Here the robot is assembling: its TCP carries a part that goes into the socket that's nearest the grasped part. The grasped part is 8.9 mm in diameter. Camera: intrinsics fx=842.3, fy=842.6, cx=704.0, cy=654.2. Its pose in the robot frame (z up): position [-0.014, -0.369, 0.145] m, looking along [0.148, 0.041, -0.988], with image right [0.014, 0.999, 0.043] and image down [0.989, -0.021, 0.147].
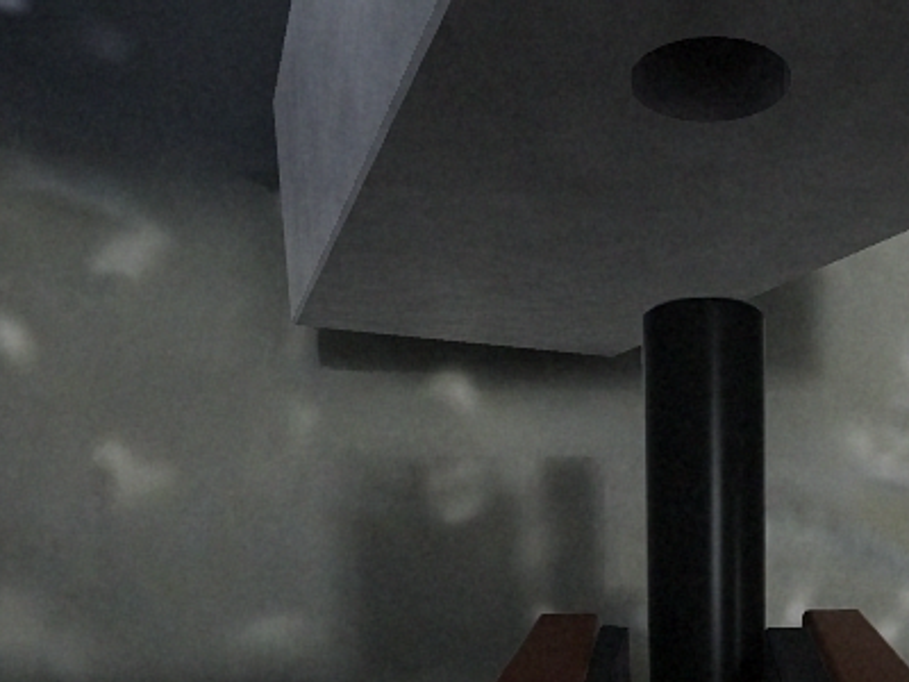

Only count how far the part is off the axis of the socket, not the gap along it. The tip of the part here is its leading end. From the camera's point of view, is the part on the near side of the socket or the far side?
The far side.
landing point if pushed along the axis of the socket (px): [700, 127]
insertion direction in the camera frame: [-0.01, -0.99, -0.15]
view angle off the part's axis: 75°
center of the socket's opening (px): [710, 83]
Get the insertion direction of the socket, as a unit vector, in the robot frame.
[-1.00, 0.00, 0.00]
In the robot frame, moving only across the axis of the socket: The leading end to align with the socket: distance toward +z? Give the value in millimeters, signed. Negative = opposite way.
+6
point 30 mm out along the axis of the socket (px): [716, 557]
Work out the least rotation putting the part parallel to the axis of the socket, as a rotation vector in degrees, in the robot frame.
[0, 2, 0]
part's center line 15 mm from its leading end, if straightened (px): [706, 521]
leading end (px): [703, 312]
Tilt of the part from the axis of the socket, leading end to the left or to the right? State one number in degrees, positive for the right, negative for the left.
0
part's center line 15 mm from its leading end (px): [705, 520]
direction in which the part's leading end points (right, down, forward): [-0.01, -0.99, -0.12]
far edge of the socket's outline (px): [710, 122]
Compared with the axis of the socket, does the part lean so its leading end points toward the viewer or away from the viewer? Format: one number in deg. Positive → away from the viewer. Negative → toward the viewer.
+2
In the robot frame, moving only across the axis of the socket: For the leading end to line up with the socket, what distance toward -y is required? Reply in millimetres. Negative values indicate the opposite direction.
0
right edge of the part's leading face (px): [765, 311]
